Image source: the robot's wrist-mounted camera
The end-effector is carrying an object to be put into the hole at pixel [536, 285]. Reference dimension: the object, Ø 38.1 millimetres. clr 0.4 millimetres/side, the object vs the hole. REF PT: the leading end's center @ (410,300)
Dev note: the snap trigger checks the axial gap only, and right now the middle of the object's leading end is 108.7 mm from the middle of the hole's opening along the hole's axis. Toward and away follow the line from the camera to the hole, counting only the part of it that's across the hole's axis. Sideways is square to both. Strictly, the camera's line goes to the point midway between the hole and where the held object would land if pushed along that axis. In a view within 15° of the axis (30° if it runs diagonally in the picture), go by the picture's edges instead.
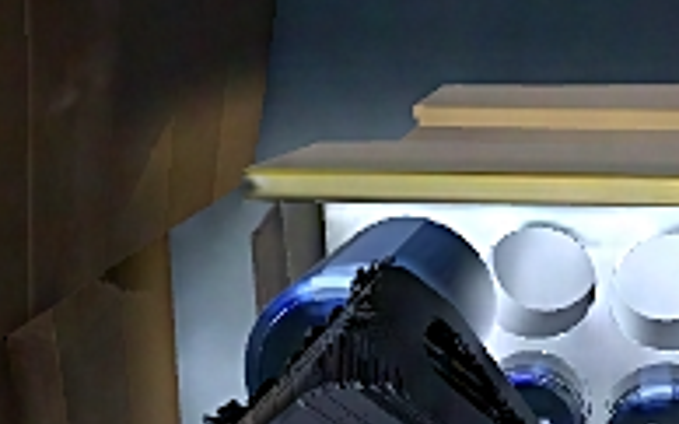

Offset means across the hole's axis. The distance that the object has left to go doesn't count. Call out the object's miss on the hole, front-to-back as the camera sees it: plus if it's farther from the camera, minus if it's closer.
-16.3 mm

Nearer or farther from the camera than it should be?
nearer

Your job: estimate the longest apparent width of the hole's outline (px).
119 px

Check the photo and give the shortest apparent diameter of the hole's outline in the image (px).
111 px

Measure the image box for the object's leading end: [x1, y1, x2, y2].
[329, 214, 496, 380]

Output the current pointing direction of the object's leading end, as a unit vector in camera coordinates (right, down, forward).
[0.30, -0.37, 0.88]

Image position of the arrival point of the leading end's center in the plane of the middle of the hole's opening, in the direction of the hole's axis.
(486,205)

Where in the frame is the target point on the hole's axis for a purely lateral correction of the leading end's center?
(486,417)
